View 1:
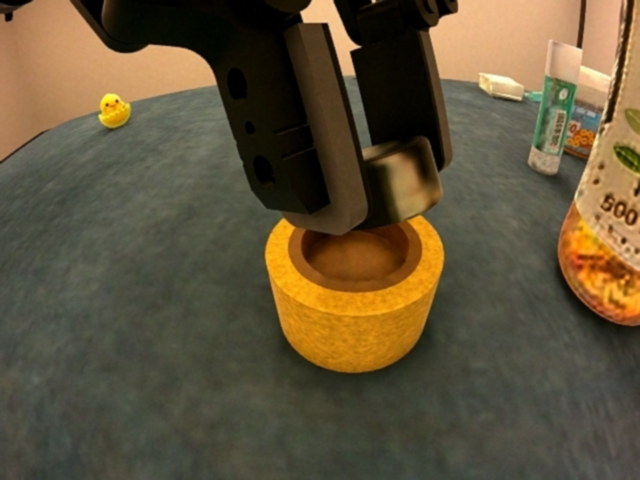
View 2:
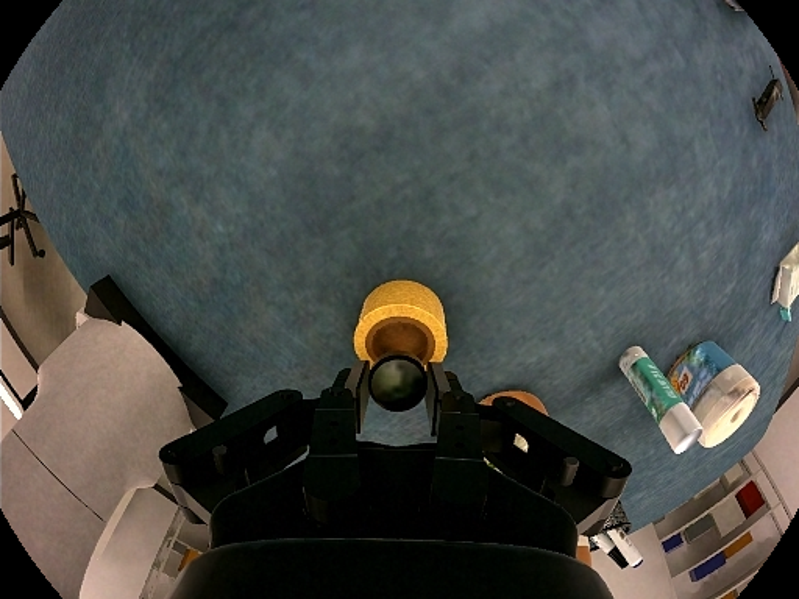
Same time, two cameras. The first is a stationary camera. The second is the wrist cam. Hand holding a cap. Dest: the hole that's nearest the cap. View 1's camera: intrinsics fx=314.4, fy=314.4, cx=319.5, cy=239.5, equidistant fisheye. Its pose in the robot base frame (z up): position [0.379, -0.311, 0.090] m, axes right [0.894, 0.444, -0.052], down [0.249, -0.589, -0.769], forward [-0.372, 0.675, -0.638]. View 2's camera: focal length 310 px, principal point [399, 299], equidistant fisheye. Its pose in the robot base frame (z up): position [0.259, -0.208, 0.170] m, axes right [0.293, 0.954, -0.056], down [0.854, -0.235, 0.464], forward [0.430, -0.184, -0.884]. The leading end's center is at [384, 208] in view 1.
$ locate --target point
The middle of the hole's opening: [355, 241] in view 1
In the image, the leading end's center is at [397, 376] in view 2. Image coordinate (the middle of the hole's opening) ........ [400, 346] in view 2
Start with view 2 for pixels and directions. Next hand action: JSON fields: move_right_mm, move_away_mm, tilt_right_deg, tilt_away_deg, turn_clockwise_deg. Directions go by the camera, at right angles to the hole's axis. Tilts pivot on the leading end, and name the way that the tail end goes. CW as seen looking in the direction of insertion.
{"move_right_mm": -0.3, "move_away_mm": -9.1, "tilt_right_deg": 0, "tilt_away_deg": 27, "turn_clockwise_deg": 0}
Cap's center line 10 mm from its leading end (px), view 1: [371, 170]
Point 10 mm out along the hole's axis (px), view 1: [355, 213]
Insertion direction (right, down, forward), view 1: [0.05, 0.77, 0.64]
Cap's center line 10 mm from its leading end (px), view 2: [397, 382]
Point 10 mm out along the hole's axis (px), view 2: [399, 357]
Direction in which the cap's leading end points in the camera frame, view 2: [0.02, -0.01, 1.00]
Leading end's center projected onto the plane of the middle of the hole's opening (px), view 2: [399, 358]
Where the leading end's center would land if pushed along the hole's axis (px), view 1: [379, 255]
